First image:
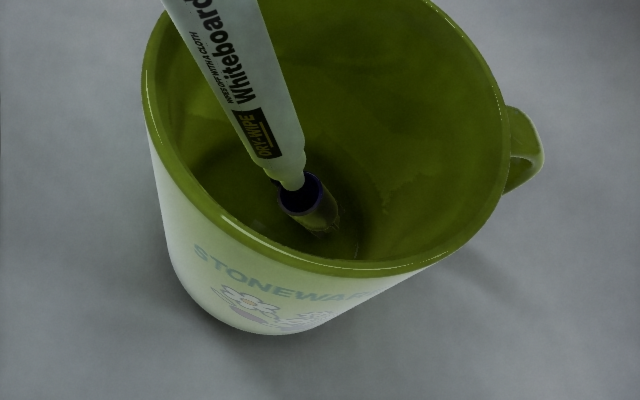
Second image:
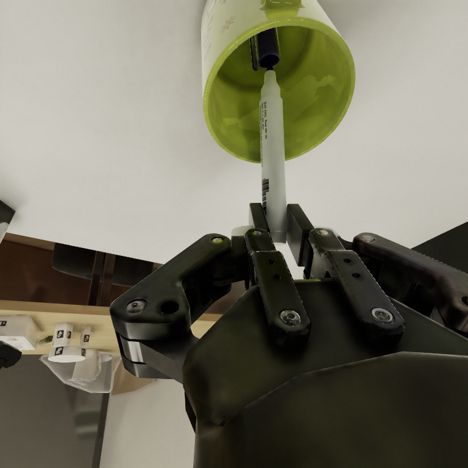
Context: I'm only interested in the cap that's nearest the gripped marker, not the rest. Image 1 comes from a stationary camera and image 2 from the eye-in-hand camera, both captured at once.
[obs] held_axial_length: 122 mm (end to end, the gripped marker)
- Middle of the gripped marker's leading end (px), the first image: (298, 190)
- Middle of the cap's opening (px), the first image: (299, 192)
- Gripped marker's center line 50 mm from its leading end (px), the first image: (253, 93)
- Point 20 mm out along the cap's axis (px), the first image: (277, 171)
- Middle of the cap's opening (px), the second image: (269, 61)
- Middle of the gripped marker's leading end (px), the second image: (269, 64)
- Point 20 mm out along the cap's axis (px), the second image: (272, 90)
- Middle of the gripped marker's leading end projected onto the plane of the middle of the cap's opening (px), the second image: (269, 61)
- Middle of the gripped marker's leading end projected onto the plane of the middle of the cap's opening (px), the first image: (300, 192)
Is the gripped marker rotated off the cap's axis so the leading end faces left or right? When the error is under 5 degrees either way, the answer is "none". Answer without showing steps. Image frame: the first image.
Left
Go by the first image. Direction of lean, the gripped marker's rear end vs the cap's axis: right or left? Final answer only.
Right
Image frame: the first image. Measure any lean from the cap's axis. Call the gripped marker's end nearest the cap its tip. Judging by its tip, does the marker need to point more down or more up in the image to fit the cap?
up
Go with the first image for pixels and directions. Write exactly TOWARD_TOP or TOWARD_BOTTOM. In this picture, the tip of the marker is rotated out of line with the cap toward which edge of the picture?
TOWARD_BOTTOM
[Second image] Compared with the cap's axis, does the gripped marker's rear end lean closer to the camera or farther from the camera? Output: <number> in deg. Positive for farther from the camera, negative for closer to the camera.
-9
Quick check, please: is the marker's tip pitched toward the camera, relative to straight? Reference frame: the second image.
No
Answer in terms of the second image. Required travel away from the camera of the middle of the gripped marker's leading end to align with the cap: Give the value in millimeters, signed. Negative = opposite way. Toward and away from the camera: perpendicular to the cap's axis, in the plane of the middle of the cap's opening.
0
